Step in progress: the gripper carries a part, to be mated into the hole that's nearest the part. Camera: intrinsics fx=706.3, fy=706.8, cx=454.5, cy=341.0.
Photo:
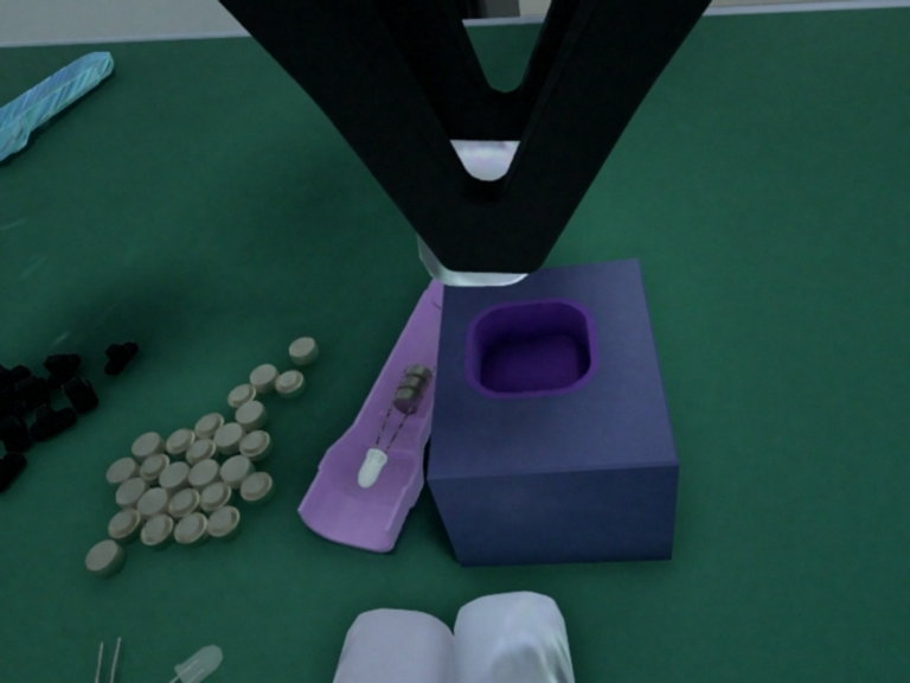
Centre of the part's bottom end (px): (480, 257)
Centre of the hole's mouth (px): (530, 345)
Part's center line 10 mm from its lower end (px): (478, 208)
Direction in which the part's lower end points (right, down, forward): [0.06, 0.68, 0.73]
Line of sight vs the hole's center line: 42.7°
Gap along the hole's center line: 2.58 cm
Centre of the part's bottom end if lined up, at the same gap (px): (514, 243)
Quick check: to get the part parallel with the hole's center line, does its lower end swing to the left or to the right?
Right
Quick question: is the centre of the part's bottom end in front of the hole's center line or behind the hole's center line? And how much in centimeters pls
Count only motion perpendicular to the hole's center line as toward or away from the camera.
0.19 cm in front
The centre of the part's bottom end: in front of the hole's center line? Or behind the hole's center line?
In front
